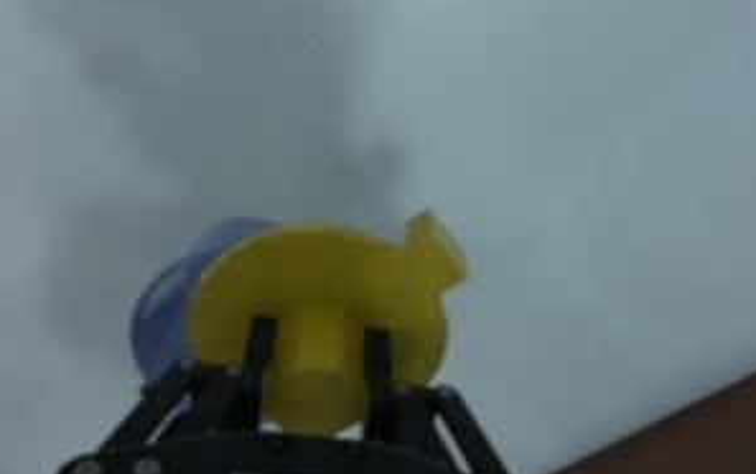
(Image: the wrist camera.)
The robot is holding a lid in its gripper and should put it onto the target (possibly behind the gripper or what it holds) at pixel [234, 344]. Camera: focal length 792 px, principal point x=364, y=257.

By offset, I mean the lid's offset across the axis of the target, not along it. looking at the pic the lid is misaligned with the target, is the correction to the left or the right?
to the left

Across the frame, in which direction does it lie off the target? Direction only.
right

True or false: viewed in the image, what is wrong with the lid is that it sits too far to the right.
True

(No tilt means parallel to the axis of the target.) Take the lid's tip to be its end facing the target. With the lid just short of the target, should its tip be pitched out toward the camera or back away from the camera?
Back away from the camera

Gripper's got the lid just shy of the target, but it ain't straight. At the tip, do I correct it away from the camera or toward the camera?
Away

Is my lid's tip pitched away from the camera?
No.

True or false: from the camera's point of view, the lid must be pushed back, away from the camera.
True
